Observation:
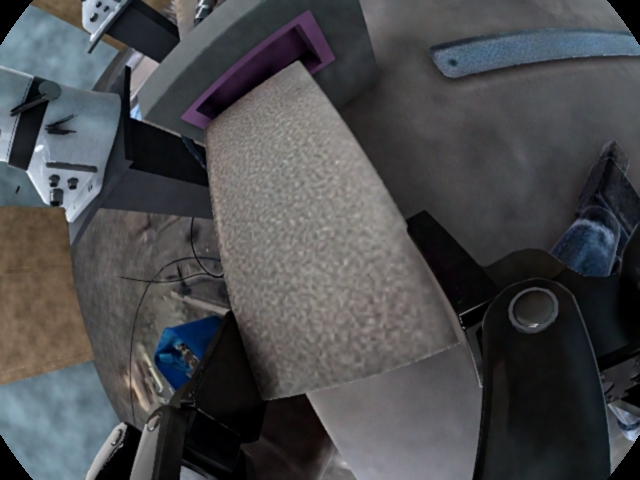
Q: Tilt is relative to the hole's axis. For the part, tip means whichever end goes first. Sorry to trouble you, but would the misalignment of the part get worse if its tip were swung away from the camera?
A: Yes

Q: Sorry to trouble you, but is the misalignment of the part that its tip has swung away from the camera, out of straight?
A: Yes

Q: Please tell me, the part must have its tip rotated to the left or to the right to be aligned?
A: To the left.

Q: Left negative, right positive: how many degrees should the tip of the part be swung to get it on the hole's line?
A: -8.8°

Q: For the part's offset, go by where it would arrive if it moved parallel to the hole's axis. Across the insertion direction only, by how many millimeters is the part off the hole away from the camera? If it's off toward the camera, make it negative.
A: +8.5 mm

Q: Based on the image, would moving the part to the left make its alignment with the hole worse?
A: Yes

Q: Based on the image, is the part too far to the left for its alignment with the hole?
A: Yes

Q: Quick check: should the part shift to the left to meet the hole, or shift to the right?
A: It should shift to the right.
